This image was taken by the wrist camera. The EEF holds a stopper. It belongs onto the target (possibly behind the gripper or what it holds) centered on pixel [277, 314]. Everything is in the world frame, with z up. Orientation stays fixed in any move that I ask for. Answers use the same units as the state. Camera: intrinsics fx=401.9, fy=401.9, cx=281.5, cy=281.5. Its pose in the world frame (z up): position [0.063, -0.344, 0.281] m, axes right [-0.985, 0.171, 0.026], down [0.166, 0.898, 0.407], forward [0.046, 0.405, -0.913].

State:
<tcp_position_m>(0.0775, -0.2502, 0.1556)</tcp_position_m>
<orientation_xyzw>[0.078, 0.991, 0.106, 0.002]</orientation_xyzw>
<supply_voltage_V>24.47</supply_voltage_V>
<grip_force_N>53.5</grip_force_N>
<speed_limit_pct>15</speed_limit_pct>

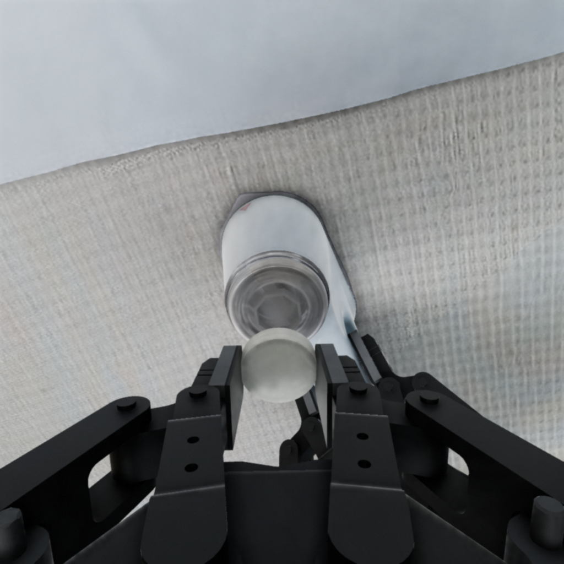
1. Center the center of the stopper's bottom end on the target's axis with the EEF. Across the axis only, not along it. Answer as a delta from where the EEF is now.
(-0.0001, 0.0018, 0.0000)
